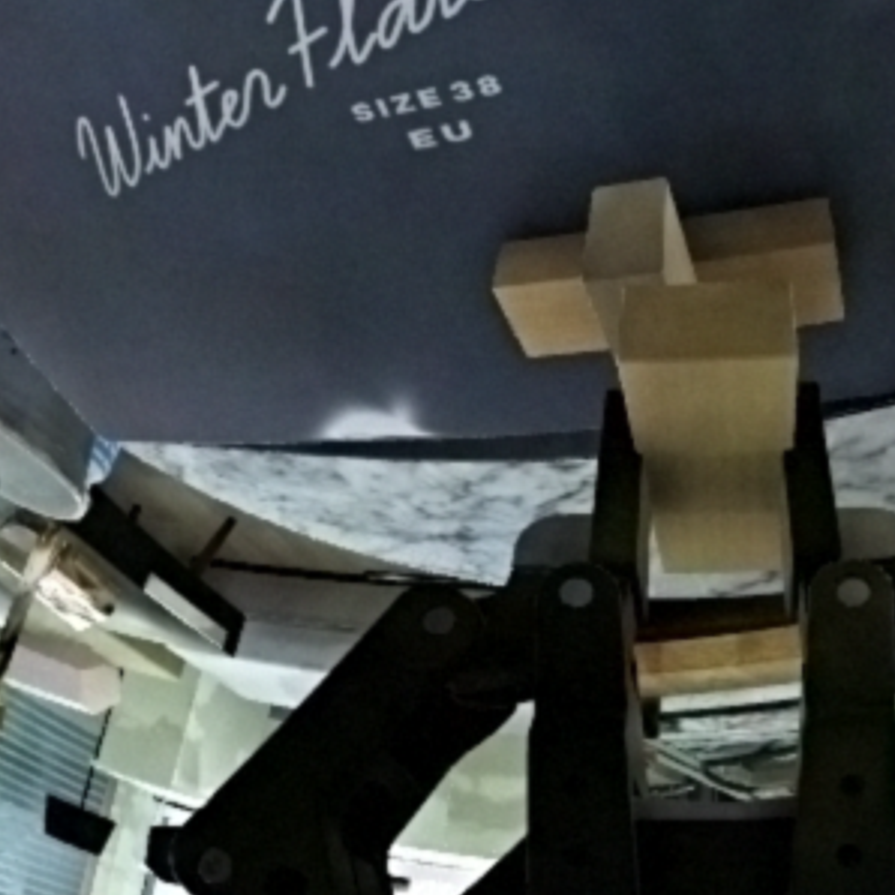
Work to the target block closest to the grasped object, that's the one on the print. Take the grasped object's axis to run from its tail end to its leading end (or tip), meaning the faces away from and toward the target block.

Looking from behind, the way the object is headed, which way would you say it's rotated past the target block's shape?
Clockwise.

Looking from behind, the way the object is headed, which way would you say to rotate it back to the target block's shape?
Counterclockwise.

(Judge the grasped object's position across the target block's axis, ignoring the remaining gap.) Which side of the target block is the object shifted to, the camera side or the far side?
The camera side, 12.0 mm.

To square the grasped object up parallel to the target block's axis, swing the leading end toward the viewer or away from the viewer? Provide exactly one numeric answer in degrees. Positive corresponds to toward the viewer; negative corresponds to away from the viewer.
-1

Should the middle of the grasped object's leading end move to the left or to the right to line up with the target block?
Left
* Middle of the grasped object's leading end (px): (716, 419)
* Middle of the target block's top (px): (669, 401)
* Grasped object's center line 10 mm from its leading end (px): (716, 466)
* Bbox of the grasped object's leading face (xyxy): [622, 277, 791, 514]
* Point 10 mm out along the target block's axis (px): (667, 443)
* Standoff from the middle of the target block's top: 12.5 mm
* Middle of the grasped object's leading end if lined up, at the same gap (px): (667, 453)
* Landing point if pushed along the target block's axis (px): (715, 366)
